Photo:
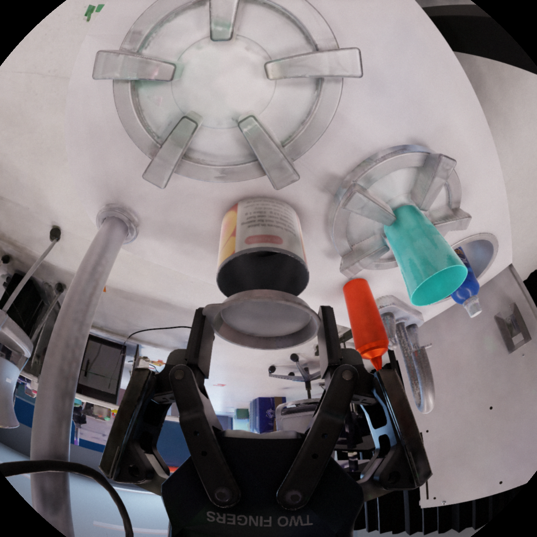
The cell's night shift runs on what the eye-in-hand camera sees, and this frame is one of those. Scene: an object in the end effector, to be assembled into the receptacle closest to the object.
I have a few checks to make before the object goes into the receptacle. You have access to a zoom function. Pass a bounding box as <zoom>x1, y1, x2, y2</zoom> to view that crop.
<zoom>200, 180, 360, 340</zoom>
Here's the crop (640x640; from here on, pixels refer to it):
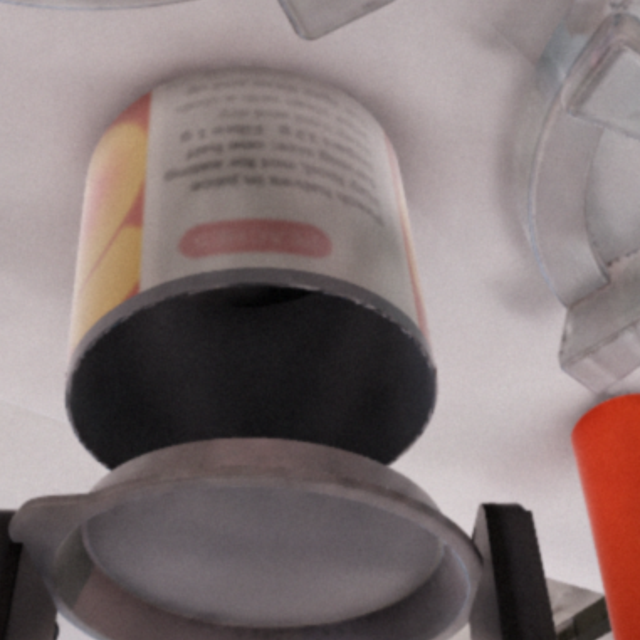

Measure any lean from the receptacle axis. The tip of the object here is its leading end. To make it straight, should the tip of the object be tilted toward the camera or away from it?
The tip should be tilted 2° toward the camera.

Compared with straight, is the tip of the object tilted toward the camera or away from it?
The tip is tilted 2° away from the camera.

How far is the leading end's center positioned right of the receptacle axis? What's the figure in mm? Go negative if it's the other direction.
+0.5

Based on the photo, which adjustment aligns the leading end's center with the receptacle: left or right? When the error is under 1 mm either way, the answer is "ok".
ok

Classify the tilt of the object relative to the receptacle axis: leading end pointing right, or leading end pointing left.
Right

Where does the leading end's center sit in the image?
(262, 546)

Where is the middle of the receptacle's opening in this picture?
(252, 412)

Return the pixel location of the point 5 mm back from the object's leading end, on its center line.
(260, 575)

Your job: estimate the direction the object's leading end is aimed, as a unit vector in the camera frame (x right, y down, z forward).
[0.04, -0.75, 0.66]

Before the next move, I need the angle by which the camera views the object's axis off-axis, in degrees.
60°

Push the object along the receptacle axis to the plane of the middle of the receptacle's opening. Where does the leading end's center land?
(255, 411)
